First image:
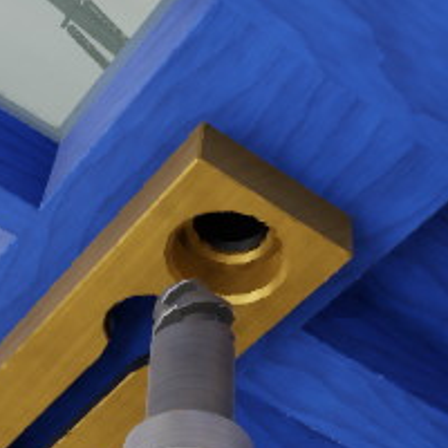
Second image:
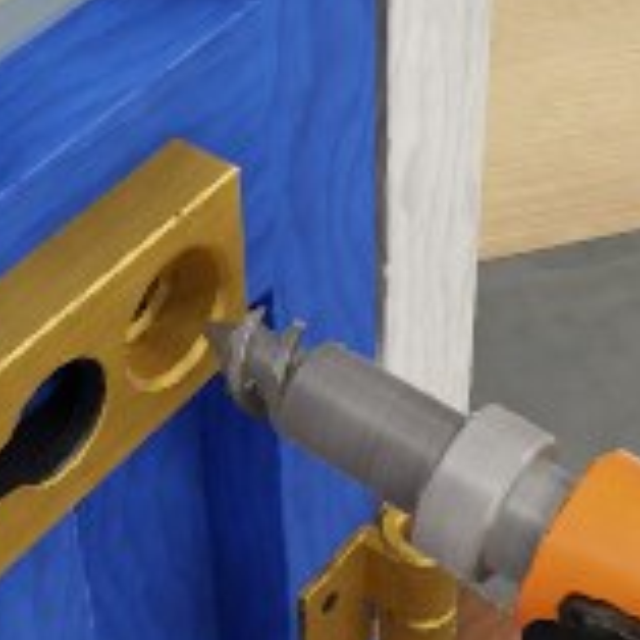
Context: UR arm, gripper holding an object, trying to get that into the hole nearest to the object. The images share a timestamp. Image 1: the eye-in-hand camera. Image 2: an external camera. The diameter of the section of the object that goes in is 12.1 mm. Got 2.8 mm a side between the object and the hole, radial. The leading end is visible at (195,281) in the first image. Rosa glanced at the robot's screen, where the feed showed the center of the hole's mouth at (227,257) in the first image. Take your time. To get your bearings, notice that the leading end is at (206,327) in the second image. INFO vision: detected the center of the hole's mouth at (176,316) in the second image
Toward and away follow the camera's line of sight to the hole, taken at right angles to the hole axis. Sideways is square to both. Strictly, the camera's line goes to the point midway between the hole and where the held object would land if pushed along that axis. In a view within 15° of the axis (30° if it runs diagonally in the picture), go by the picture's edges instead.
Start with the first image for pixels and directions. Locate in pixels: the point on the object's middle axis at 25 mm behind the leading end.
(190,410)
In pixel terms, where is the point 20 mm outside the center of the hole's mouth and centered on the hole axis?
(216,350)
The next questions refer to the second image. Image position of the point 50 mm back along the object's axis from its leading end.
(633,582)
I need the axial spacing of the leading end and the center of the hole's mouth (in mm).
6.5 mm
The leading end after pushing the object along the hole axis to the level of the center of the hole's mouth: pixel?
(163,303)
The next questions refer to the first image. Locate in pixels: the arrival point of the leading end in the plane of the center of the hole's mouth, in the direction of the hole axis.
(199,253)
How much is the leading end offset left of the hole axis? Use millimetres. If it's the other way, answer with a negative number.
4.4
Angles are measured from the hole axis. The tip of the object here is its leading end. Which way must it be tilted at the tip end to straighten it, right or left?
right
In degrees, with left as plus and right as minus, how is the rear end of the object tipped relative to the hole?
-4°
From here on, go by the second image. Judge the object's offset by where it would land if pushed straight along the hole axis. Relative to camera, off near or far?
Near
